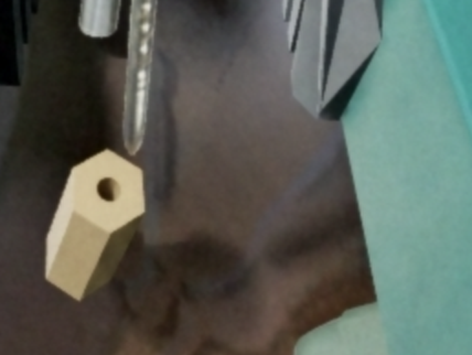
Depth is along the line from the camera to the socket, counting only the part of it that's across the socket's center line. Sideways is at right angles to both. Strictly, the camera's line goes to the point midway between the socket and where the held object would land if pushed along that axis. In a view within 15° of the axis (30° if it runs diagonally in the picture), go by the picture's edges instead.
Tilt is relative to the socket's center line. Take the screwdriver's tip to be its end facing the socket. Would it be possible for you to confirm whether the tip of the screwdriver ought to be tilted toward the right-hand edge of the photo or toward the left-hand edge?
It ought to be tilted toward the left-hand edge.
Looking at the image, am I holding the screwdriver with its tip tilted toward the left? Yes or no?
No
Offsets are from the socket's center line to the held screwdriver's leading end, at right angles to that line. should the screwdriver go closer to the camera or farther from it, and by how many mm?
closer to the camera, 2.8 mm
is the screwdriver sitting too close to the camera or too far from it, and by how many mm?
too far from the camera, 2.8 mm
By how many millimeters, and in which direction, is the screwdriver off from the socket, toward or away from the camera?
2.8 mm away from the camera
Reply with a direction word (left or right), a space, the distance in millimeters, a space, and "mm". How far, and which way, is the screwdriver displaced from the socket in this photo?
right 1.2 mm
